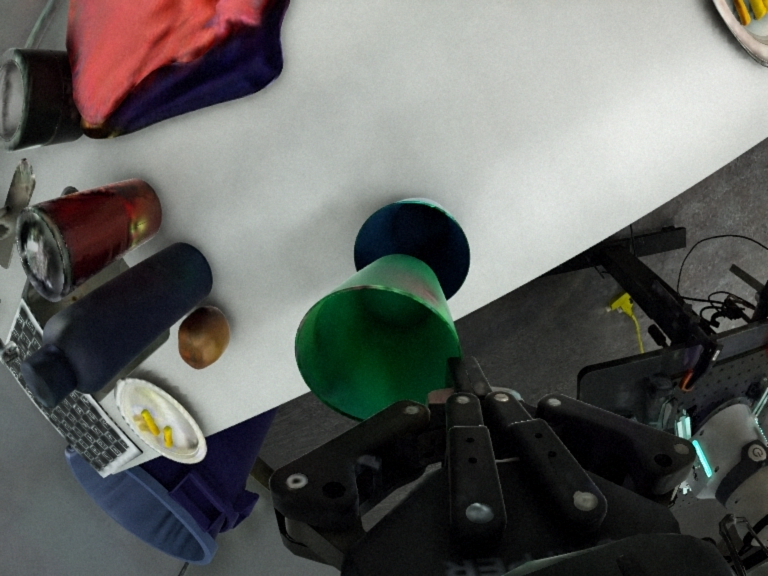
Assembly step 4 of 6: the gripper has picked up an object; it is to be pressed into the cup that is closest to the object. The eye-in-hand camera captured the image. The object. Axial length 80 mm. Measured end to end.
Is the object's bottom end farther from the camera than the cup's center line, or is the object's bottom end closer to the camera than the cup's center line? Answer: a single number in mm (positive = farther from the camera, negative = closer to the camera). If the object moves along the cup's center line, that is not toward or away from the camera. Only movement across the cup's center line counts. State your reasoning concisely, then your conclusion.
Leading end at (399, 292), cup at (411, 258)
Gap along the axis ≈ 20.3 mm
Pushed straight in, it lands at (403, 279)
Its miss has a component of 22.1 px farther from the camera
Scale that way ≈ 1.35 px/mm
Offset = 22.1 / 1.35 = 16.4 mm
Answer: 16.4
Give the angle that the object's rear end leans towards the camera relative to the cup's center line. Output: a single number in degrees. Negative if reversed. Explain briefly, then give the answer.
If it were straight, the object would be seen about 27° from end-on
It's seen about 26° from end-on
Its rear end leans 27 - 26 = 1° closer to the camera, so its leading end points farther from the camera
Answer: 1
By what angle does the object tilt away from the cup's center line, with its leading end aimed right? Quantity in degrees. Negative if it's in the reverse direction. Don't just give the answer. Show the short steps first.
Leading end at (399, 292)
50 mm back along its center line: (387, 332)
If it were straight, that would be at (388, 333)
The difference has a component of 0.6 px left
At about 1.9 px/mm, that's 0.6 / 1.9 = 0.3 mm
Its rear end leans asin(0.3 / 50) = 0° that way
Answer: 0
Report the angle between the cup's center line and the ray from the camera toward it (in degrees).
21
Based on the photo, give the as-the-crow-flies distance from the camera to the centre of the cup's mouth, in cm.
25.6 cm
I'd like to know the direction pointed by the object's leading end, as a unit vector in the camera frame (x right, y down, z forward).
[0.16, -0.41, 0.90]
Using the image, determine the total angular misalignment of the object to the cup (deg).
1
